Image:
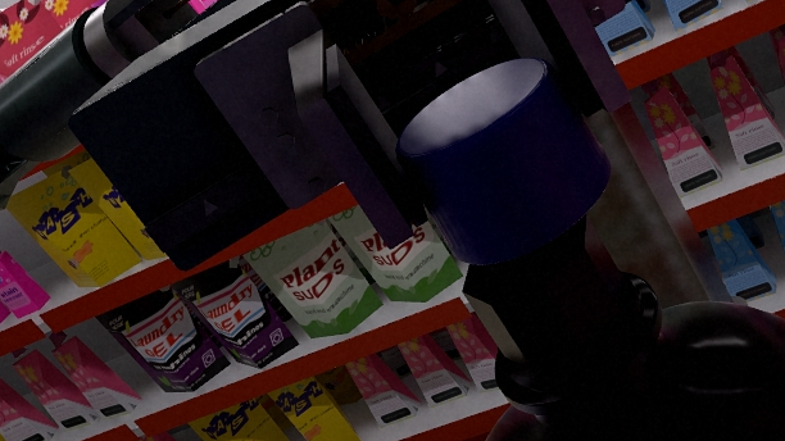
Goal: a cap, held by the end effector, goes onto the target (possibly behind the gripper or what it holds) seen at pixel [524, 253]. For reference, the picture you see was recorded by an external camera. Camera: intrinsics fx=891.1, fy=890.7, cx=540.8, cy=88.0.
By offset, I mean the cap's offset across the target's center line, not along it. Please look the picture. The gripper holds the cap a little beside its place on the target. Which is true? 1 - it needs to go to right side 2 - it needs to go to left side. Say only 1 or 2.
2
